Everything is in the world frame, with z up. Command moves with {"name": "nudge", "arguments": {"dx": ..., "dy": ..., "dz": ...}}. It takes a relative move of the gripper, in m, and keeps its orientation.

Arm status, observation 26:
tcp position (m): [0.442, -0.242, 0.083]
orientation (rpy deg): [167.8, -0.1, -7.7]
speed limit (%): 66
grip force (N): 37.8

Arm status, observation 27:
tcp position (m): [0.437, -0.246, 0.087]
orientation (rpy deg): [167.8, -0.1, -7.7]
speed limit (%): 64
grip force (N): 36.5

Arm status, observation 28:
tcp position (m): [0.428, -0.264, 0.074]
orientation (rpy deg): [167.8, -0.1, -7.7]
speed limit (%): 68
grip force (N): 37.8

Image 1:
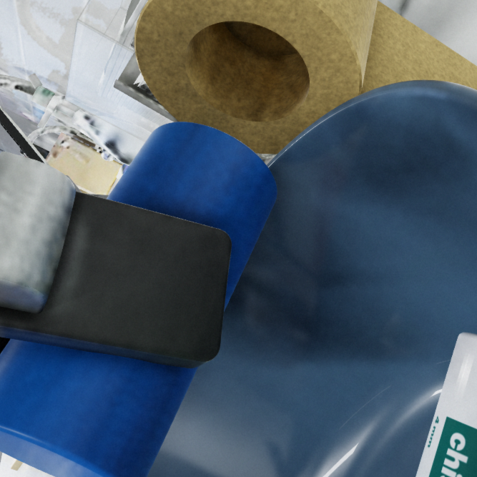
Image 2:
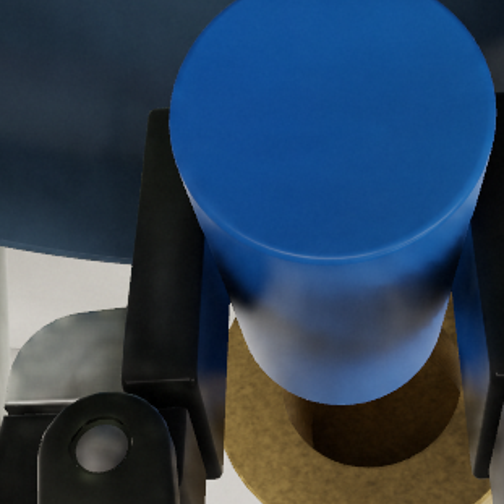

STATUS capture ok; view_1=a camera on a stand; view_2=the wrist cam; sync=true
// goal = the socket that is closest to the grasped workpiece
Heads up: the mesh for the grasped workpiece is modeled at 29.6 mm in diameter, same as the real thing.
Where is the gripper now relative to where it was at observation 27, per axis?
[-0.009, -0.018, -0.013]
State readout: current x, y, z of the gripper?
[0.428, -0.264, 0.074]
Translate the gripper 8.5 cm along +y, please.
{"name": "nudge", "arguments": {"dx": 0.000, "dy": 0.085, "dz": 0.000}}
